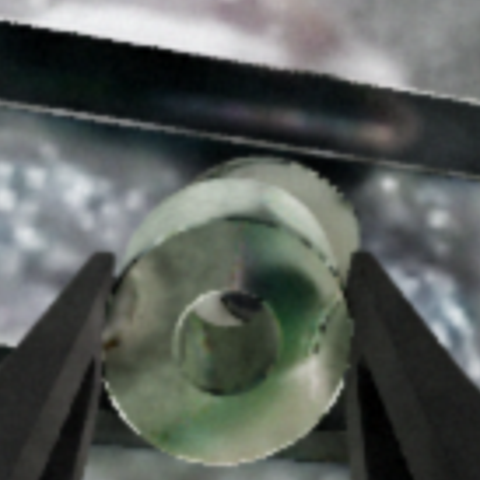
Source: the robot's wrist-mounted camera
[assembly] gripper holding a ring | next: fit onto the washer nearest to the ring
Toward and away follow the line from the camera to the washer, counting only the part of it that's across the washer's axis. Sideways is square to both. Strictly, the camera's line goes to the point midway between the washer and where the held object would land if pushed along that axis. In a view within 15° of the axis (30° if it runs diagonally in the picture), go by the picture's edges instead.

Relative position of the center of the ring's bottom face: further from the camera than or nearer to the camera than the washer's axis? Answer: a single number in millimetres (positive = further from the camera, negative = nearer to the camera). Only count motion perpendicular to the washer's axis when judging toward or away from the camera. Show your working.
Leading end at (228, 282), washer at (263, 277)
Gap along the axis ≈ 8.8 mm
Pushed straight on, it lands at (224, 269)
Its miss has a component of 24.3 px nearer to the camera
Scale that way ≈ 5.02 px/mm
Offset = 24.3 / 5.02 = 4.8 mm
=> -4.8

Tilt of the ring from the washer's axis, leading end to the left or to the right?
Right

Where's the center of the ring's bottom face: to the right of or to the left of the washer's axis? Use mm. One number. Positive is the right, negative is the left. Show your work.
Leading end at (228, 282), washer at (263, 277)
Gap along the axis ≈ 8.8 mm
Pushed straight on, it lands at (224, 269)
Its miss has a component of 32.9 px to the left
Scale that way ≈ 5.1 px/mm
Offset = 32.9 / 5.1 = 6.5 mm
=> -6.5

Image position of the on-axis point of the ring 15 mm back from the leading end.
(228, 324)

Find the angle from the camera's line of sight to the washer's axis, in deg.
18

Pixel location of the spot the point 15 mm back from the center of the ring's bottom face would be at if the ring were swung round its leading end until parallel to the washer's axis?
(237, 310)

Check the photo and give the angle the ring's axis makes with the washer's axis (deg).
10
